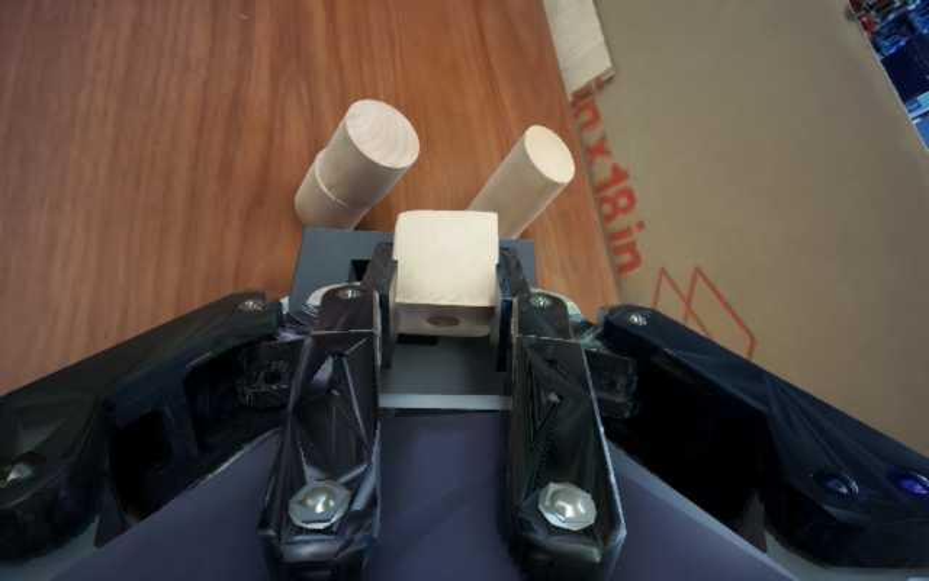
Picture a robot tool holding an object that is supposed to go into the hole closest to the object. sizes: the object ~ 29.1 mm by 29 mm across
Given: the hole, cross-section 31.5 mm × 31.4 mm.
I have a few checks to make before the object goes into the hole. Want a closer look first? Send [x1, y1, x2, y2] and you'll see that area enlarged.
[290, 70, 640, 420]
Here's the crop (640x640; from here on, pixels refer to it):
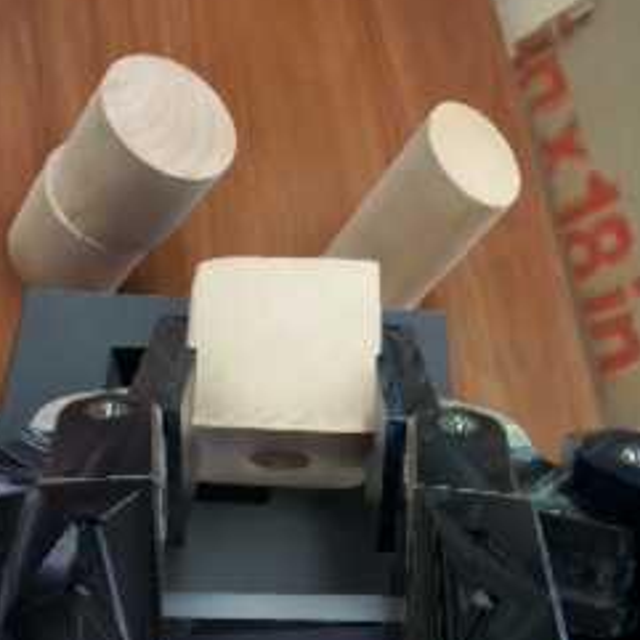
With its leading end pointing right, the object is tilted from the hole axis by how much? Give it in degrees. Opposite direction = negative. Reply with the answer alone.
0.9
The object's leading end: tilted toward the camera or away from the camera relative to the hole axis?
Away
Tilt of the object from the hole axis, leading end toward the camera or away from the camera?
Away
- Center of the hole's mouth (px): (187,420)
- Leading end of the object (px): (281,409)
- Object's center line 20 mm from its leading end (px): (283,365)
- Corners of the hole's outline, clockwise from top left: (111,342), (277,351), (269,505), (86,496)
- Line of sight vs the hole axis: 27.6°
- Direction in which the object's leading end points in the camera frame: [-0.06, 0.36, 0.93]
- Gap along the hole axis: 2.7 mm
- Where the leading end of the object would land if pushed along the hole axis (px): (280,416)
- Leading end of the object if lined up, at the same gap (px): (186,413)
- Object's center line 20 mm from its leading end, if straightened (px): (284,351)
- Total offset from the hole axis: 17.0 mm
